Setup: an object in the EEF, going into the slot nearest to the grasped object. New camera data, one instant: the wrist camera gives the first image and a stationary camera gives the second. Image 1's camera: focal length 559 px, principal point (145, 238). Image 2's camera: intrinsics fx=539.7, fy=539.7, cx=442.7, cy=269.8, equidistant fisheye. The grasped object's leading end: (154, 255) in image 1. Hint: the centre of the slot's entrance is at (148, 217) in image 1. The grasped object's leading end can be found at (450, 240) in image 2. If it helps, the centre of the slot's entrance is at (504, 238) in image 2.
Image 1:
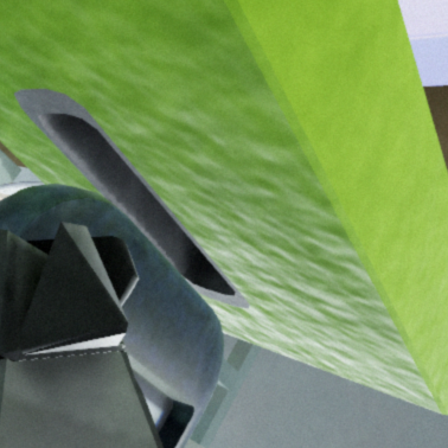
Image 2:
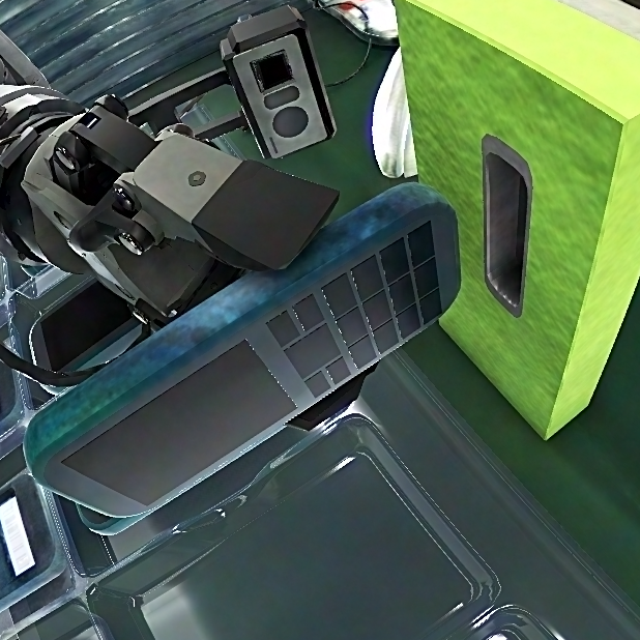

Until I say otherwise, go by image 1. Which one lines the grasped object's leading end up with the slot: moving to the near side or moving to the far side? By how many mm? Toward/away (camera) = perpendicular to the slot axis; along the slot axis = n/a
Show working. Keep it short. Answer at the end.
Image 1: leading end at (154, 255), slot at (148, 217)
Image 2: leading end at (450, 240), slot at (504, 238)
Let g be the gap along the axis, d the offset away from image 1's camera, and s the offset to the right in image 1
s ≈ 4.6 mm
In image 1 it looks 4.6 mm out along the axis: 0.95 g + 0.33 d - 0.01 s = 4.6
In image 2 it looks 13.1 mm out along the axis: 0.9 g - 0.42 d - 0.12 s = 13.1
Solving: g = 9.3 mm, d = -12.6 mm
Answer: Far side, 12.6 mm
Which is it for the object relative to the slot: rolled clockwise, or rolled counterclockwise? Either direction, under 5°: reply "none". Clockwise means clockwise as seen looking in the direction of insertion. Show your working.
Across its leading end, its midline runs from (83, 179) to (208, 313)
Matched to the slot, that would run from (82, 179) to (209, 313)
So it's rolled about 1° clockwise
Answer: none
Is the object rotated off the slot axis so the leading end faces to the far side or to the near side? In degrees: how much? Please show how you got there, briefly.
If it were straight, the object would be seen about 74° from end-on
It's seen about 74° from end-on
Its tail end leans 74 - 74 = 0°
Answer: 0°
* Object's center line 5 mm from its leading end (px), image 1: (138, 281)
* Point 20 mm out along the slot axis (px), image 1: (91, 307)
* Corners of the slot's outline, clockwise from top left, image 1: (29, 112), (84, 113), (242, 300), (189, 283)
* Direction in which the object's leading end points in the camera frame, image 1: [0.52, -0.81, 0.29]
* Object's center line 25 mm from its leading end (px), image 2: (377, 287)
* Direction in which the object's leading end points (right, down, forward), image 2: [0.79, -0.52, 0.32]
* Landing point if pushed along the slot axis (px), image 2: (476, 224)
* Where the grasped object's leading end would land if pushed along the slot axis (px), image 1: (183, 210)
